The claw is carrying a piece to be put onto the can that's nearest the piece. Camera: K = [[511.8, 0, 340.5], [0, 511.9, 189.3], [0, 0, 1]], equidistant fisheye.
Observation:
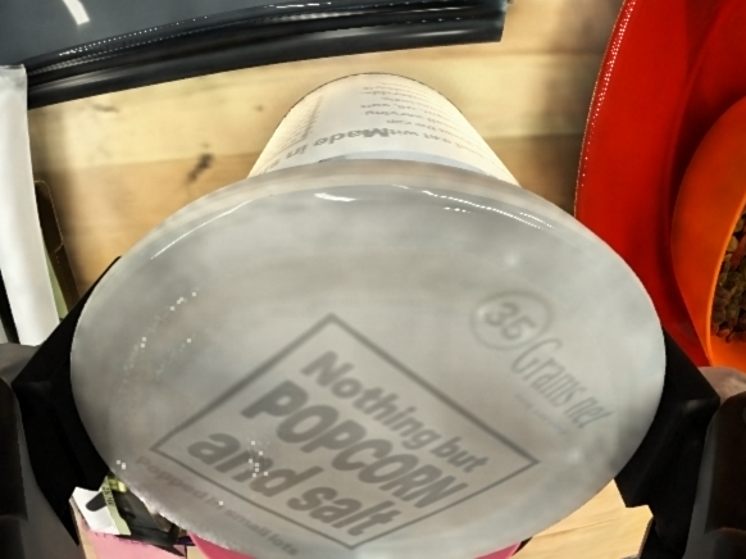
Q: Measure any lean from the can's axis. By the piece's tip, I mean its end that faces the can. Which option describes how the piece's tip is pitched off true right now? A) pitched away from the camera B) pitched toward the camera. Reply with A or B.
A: B
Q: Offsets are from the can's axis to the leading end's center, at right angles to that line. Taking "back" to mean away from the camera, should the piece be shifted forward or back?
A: back
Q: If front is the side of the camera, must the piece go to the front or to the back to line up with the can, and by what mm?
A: To the back, 6.7 mm.
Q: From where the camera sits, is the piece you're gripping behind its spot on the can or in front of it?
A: In front
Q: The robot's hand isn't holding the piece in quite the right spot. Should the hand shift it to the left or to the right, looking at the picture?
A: It should shift it to the right.
